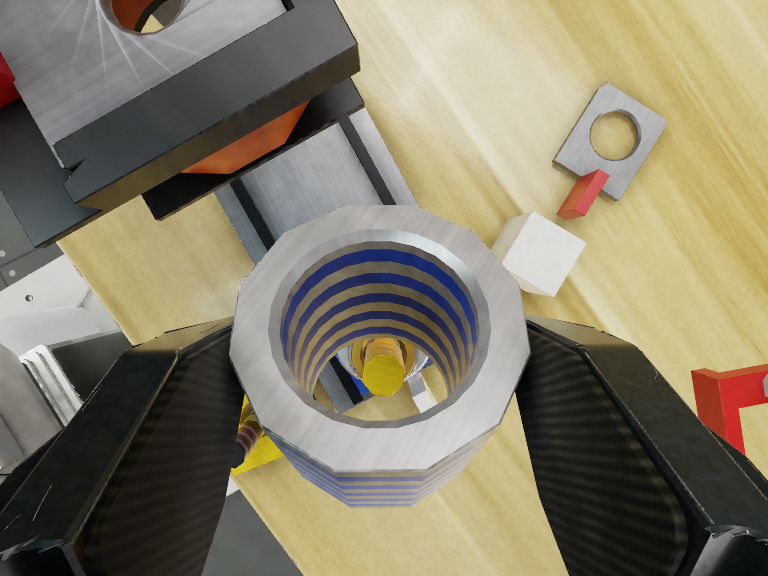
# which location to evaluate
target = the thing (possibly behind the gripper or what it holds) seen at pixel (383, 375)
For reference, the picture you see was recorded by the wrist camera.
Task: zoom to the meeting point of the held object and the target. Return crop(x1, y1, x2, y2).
crop(150, 196, 530, 576)
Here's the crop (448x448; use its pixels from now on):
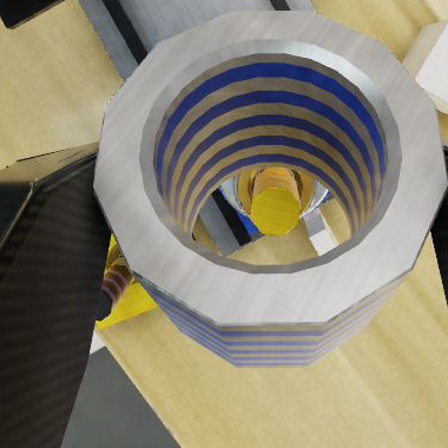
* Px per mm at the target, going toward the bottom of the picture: 4.3
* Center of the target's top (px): [275, 212]
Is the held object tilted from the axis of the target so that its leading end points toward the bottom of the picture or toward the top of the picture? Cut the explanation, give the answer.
Down
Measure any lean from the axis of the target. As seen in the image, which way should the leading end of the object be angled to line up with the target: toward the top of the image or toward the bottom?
top
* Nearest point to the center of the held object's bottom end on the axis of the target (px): [275, 233]
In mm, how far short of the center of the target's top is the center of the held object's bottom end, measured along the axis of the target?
Unclear when looking along the axis: probably 8 to 23 mm. A look from the side would help.
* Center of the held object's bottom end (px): [271, 242]
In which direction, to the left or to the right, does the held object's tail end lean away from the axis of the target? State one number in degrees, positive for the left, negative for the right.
0
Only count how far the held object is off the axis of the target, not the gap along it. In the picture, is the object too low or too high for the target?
It's too low in the picture.
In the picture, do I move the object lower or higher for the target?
Move it higher in the picture.
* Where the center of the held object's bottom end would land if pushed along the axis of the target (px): [271, 220]
